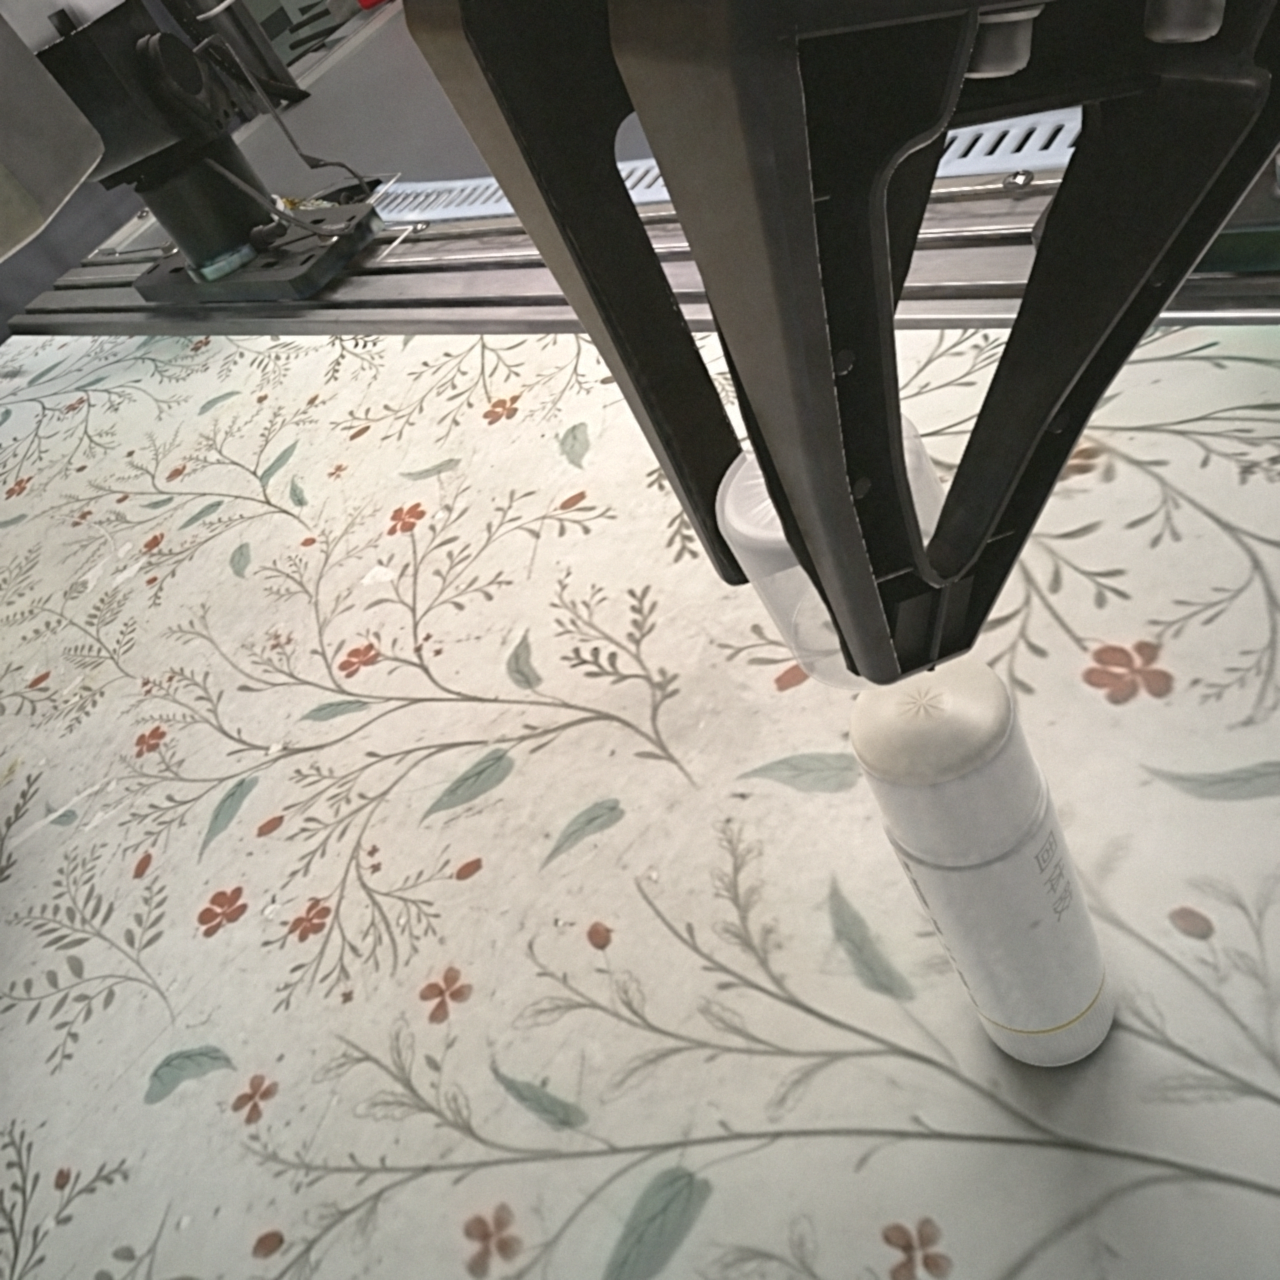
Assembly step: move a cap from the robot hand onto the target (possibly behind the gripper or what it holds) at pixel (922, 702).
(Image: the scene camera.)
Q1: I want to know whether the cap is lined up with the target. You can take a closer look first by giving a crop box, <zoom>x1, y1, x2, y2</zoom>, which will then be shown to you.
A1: <zoom>680, 480, 1070, 870</zoom>
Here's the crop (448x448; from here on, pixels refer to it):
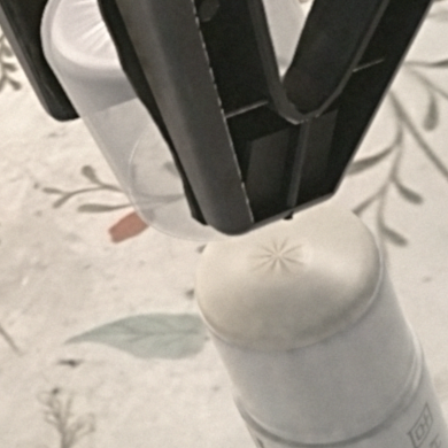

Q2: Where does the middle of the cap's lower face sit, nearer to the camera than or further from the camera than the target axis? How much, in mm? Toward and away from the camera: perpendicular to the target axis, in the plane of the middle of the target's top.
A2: 0 mm

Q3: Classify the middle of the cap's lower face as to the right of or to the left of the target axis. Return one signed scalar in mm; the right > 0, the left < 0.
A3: 0

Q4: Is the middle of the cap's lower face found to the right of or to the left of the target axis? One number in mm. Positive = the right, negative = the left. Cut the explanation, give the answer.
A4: 0

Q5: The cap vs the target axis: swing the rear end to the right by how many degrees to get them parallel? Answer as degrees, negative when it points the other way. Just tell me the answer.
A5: 3

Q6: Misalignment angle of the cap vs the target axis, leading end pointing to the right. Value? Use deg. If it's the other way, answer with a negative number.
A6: 3

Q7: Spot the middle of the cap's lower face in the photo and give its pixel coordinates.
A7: (233, 149)

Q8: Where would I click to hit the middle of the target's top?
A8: (278, 256)

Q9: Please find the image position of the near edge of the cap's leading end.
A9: (266, 229)

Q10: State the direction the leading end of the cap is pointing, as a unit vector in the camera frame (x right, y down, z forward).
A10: [0.46, 0.63, 0.63]

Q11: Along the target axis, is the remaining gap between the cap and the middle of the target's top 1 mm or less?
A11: no

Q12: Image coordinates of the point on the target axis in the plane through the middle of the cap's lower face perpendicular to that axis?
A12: (235, 150)

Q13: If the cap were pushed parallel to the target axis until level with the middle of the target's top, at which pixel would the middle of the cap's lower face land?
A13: (276, 255)
